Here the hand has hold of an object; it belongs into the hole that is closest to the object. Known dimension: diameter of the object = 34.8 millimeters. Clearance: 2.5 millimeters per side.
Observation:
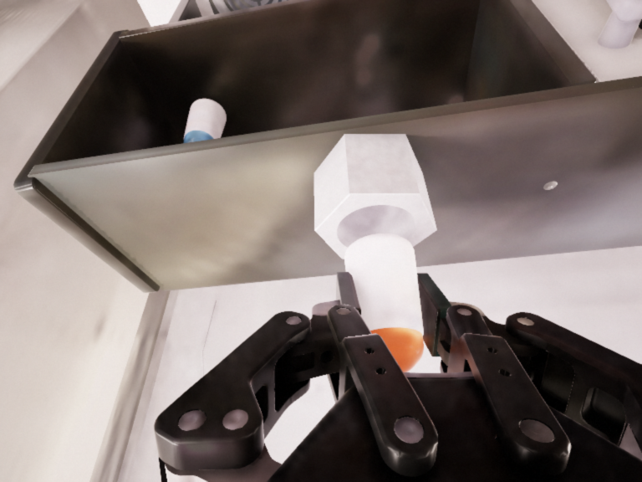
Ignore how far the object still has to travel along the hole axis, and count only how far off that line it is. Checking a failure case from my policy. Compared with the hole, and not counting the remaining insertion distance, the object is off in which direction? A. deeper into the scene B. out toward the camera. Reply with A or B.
A
